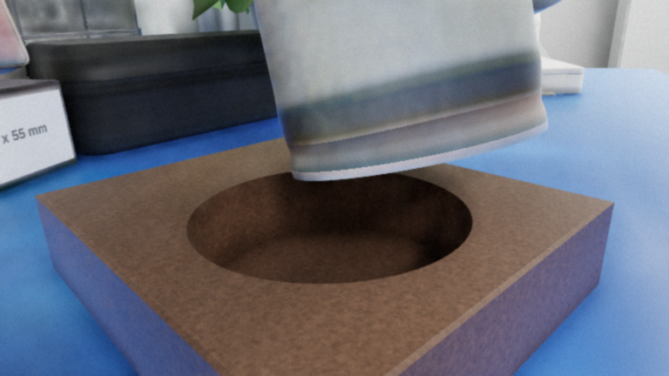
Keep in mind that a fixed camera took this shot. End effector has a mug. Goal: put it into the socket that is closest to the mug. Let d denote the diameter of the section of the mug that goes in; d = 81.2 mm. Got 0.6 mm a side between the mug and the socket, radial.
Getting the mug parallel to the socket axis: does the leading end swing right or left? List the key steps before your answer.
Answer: Leading end at [413, 149]
30 mm back along its center line: [396, 56]
If it were straight, that would be at [416, 53]
The difference has a component of 19.3 px left
At about 3.27 px/mm, that's 19.3 / 3.27 = 5.9 mm
Its rear end leans asin(5.9 / 30) = 11° that way, so its leading end points right
So: left
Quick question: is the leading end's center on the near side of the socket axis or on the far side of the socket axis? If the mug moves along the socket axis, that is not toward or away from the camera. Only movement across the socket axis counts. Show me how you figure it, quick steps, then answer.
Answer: Leading end at [413, 149], socket at [329, 210]
Gap along the axis ≈ 13.3 mm
Pushed straight in, it lands at [412, 187]
Its miss has a component of 23.0 px to the far side
Scale that way ≈ 1.15 px/mm
Offset = 23.0 / 1.15 = 20.0 mm
So: far side
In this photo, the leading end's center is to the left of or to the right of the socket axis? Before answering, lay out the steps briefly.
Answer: Leading end at [413, 149], socket at [329, 210]
Gap along the axis ≈ 13.3 mm
Pushed straight in, it lands at [412, 187]
Its miss has a component of 82.8 px right
Scale that way ≈ 3.16 px/mm
Offset = 82.8 / 3.16 = 26.2 mm
So: right
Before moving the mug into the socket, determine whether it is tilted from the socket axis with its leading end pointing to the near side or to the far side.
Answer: near side
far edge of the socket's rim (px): [338, 168]
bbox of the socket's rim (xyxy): [186, 168, 472, 283]
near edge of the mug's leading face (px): [422, 167]
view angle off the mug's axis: 83°
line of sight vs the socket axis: 67°
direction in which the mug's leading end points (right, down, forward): [0.21, 0.96, 0.16]
